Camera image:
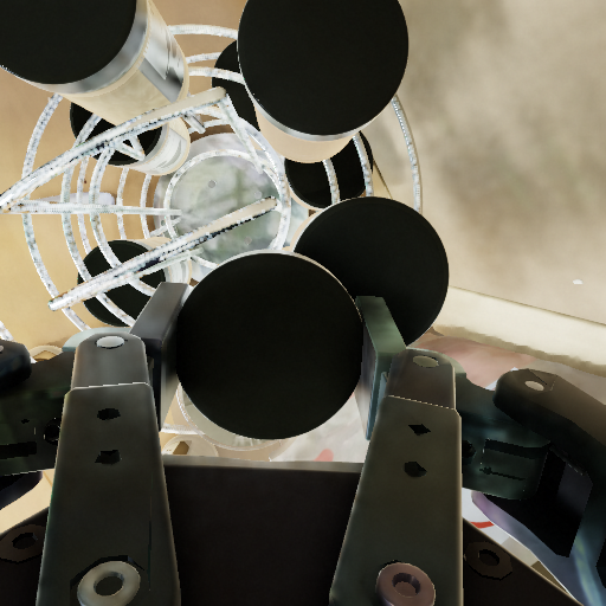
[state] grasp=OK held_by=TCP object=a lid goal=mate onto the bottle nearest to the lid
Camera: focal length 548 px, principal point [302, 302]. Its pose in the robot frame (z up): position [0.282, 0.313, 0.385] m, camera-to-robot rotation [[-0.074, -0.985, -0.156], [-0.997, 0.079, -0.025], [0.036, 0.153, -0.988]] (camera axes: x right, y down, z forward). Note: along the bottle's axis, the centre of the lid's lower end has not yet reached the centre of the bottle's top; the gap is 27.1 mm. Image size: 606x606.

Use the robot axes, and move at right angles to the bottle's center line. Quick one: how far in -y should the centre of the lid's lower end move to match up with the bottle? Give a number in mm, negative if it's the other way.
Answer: -11
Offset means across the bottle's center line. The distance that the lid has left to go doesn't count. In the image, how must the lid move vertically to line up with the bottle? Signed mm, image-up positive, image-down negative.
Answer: -22 mm
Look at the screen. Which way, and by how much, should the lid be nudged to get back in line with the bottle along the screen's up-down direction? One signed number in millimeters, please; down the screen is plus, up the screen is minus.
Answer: +22 mm
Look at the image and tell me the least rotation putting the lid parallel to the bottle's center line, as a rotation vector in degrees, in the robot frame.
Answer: [-1, 1, 0]
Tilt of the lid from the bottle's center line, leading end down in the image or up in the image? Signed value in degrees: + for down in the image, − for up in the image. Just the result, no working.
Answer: -0.7
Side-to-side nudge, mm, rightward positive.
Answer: -9 mm
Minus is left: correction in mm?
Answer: -9 mm
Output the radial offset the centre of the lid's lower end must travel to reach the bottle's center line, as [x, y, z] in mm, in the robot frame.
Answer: [-21.5, 11.0, 0.0]
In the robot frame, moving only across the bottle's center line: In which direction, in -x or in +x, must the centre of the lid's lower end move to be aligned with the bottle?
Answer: -x
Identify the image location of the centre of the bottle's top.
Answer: [242, 389]
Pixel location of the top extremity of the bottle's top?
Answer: [241, 330]
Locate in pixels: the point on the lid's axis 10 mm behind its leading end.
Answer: [270, 347]
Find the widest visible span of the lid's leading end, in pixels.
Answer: 178
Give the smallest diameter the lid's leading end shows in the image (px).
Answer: 172
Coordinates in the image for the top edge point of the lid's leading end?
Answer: [269, 248]
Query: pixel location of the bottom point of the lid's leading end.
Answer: [271, 422]
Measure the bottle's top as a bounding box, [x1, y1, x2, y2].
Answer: [182, 331, 302, 446]
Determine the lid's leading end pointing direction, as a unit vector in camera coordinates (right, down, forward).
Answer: [-0.05, -0.16, 0.99]
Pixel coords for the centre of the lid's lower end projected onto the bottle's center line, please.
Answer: [234, 422]
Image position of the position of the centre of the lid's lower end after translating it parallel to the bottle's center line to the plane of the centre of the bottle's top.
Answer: [272, 318]
